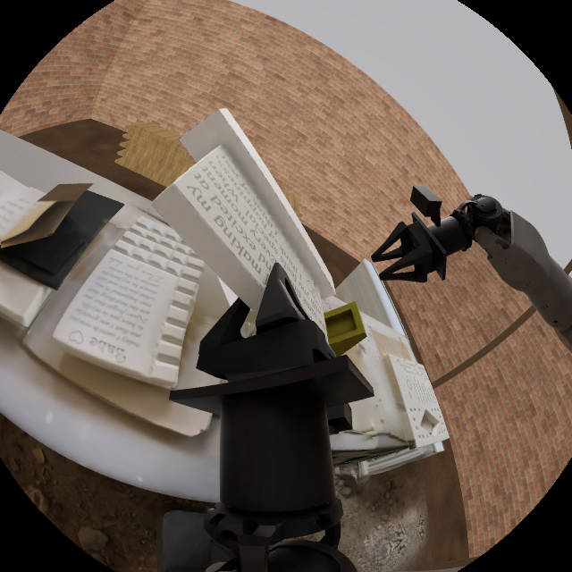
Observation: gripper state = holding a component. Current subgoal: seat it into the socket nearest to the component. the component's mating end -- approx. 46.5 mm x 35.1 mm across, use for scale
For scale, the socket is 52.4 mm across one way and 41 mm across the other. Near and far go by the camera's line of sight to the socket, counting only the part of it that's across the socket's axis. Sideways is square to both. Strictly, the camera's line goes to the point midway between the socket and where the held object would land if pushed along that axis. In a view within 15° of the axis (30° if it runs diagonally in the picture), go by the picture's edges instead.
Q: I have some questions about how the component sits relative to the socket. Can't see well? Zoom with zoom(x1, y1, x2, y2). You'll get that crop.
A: zoom(220, 170, 390, 340)
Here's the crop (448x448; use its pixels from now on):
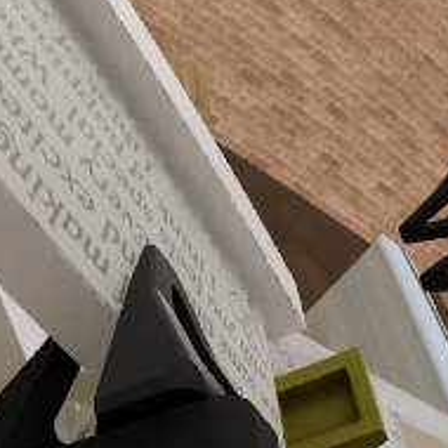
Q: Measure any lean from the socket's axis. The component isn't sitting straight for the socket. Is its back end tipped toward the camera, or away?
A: Away
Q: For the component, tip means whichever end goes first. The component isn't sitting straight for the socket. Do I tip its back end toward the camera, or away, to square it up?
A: Toward
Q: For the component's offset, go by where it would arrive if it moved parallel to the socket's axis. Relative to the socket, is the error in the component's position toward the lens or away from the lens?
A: Away from the lens
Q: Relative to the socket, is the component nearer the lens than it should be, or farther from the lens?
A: Farther
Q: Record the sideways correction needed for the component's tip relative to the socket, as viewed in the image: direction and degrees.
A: Right, 2°
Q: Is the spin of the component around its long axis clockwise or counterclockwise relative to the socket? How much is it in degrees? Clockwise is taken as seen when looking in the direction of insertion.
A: 0°
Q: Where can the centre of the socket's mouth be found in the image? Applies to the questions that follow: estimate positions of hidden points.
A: (315, 406)
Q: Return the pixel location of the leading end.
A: (261, 320)
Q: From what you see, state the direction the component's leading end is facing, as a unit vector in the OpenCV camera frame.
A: [0.48, 0.62, 0.62]
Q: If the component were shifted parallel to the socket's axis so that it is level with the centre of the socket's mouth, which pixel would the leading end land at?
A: (312, 391)
